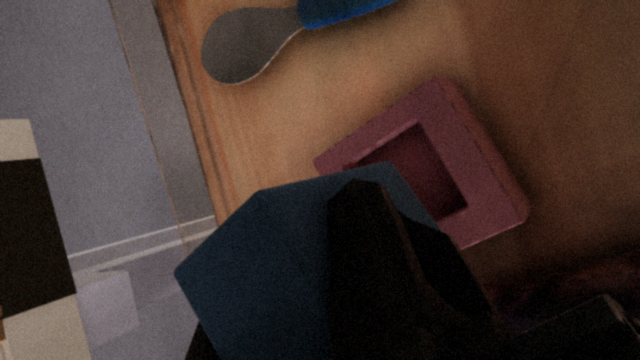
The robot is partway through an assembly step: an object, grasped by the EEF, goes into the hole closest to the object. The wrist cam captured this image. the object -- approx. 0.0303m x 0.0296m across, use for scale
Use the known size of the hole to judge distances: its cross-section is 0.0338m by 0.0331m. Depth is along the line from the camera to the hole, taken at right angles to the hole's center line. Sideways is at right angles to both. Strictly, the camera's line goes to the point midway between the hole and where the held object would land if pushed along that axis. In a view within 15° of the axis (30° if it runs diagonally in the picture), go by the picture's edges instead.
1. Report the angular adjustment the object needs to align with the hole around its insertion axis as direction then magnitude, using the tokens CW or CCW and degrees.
CW 7
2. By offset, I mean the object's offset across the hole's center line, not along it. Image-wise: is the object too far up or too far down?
Too far down
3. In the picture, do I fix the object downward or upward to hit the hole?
Fix it upward in the picture.
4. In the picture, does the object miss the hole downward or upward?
It misses downward in the picture.
